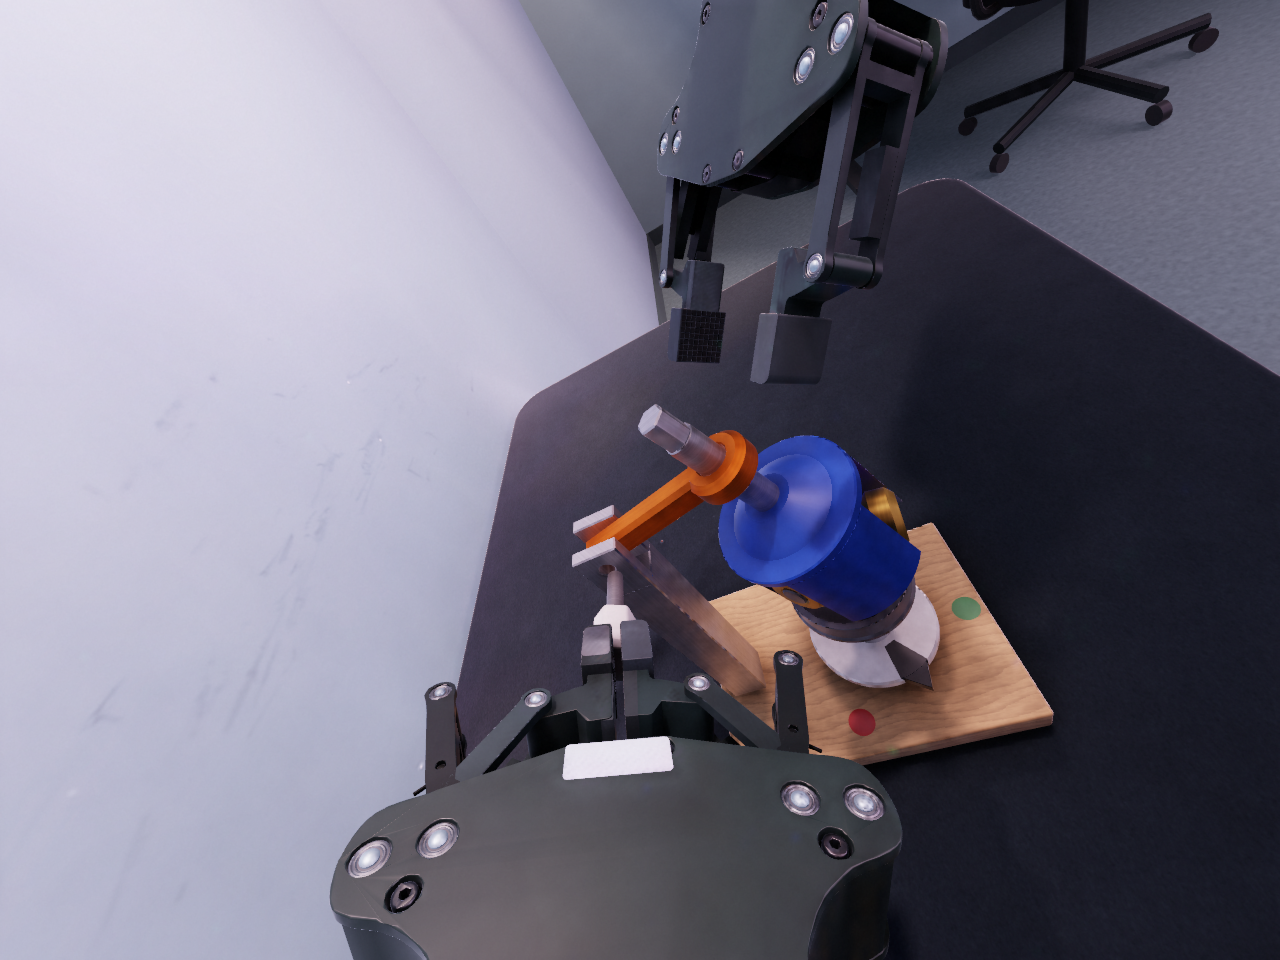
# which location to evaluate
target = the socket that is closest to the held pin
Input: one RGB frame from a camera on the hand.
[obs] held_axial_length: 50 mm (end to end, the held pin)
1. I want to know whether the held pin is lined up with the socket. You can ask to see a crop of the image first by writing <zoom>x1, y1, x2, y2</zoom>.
<zoom>530, 530, 660, 660</zoom>
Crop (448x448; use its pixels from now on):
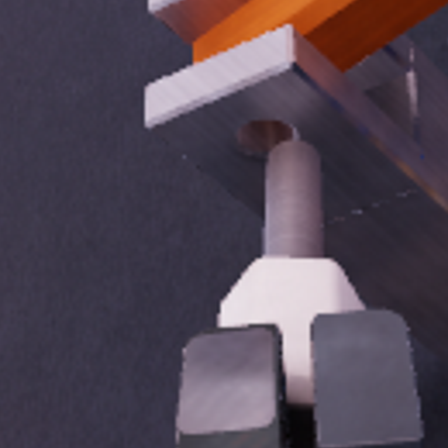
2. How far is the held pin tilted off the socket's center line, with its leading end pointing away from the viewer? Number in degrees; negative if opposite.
25.6
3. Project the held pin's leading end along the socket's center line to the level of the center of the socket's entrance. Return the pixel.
[293, 136]
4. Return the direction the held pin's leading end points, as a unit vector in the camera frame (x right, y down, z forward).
[-0.04, -0.34, 0.94]
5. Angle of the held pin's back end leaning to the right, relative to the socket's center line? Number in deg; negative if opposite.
-1.4
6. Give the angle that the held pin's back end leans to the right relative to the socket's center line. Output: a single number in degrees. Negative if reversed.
-1.4
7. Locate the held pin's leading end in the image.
[294, 159]
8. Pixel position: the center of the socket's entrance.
[265, 137]
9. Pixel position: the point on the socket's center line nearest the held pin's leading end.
[265, 159]
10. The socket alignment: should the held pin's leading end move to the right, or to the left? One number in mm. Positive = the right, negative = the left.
-3.2
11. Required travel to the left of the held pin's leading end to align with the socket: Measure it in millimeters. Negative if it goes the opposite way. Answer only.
3.2
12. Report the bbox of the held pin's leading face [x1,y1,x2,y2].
[267, 135, 320, 182]
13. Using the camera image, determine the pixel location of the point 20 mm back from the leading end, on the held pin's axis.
[293, 261]
